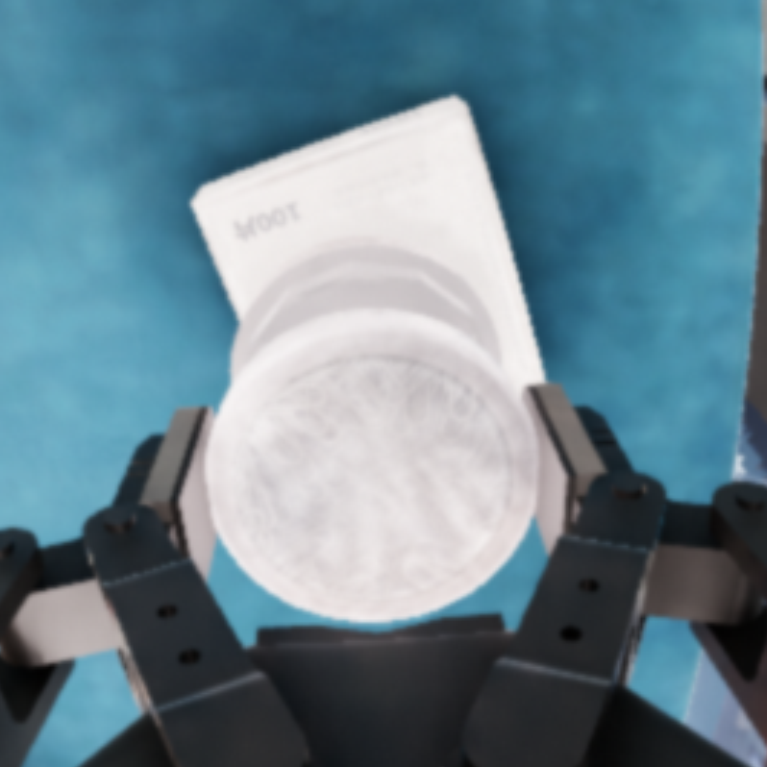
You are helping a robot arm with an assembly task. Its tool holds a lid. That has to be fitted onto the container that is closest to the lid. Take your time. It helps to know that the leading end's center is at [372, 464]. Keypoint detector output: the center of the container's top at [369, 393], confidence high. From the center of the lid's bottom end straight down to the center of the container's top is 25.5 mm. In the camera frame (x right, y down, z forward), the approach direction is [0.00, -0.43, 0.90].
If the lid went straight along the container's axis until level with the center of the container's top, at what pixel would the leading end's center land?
[366, 405]

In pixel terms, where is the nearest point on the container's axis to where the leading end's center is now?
[375, 452]

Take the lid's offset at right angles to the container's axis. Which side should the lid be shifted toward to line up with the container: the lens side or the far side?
the lens side

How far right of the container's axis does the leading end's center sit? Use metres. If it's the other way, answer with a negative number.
-0.001

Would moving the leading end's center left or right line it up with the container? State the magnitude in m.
right, 0.001 m

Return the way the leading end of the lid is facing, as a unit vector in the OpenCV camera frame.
[0.03, -0.36, 0.93]

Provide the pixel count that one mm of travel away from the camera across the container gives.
4.1

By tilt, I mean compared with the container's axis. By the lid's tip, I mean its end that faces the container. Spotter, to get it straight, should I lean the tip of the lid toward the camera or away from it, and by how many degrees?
Toward the camera, 4.5°

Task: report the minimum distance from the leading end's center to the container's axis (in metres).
0.003 m
